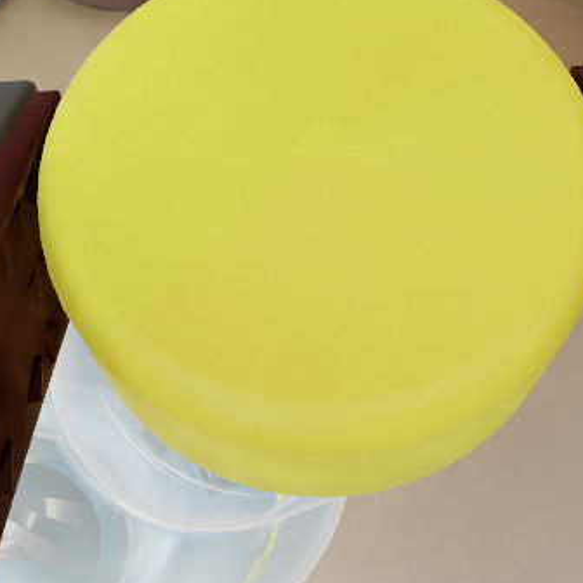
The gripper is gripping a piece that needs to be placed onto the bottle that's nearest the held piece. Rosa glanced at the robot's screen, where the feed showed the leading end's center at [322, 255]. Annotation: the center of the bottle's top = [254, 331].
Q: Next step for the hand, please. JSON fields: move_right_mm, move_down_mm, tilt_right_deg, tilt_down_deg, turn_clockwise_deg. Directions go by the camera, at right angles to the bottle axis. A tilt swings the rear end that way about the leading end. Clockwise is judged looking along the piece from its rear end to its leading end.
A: {"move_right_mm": 0.3, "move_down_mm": 0.7, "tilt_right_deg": 24, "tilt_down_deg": 0, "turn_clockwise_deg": 0}
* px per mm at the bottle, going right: 9.6
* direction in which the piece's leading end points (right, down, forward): [0.03, 0.56, 0.83]
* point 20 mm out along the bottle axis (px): [339, 250]
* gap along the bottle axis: 17 mm
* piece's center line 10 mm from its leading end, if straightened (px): [377, 201]
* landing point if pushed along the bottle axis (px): [251, 324]
